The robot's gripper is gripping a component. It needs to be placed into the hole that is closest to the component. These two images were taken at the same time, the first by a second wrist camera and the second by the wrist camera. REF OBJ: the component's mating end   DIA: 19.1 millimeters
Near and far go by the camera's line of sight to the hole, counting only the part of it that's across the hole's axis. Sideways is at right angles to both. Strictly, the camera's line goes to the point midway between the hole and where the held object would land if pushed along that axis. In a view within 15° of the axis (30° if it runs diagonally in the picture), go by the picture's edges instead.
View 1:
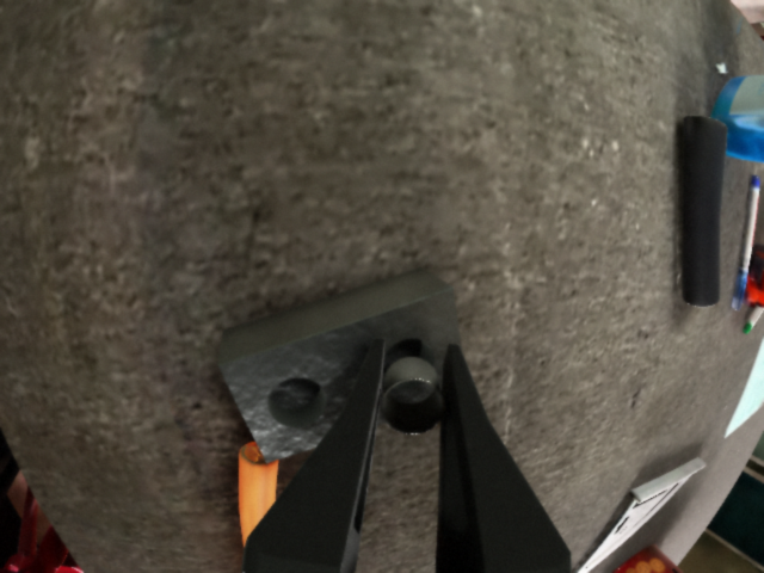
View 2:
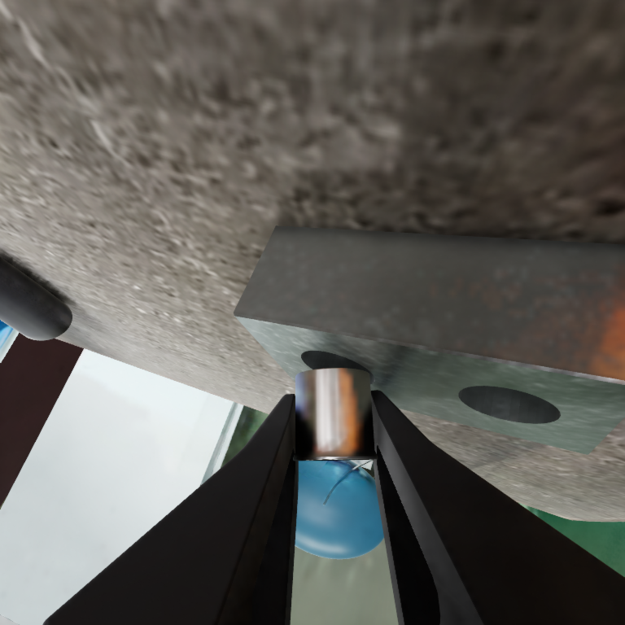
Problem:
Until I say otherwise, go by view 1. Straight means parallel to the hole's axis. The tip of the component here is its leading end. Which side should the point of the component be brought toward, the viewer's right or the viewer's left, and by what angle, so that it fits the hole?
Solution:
The viewer's left, 12°
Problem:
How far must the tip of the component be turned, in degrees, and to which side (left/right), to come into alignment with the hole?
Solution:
12 degrees, left
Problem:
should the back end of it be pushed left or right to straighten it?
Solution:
right
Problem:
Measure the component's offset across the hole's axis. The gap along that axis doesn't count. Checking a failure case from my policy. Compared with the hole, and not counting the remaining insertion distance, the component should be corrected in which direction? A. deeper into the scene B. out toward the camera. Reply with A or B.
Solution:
B
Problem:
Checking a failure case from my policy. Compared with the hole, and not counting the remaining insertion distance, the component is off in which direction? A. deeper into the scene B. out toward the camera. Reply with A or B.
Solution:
A
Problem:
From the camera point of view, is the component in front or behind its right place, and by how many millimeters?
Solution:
Behind, 4 mm
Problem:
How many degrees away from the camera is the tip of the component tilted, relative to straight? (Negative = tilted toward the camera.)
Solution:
18°
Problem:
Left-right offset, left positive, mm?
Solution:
3 mm
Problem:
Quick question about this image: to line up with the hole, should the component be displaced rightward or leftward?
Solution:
It should be displaced rightward.
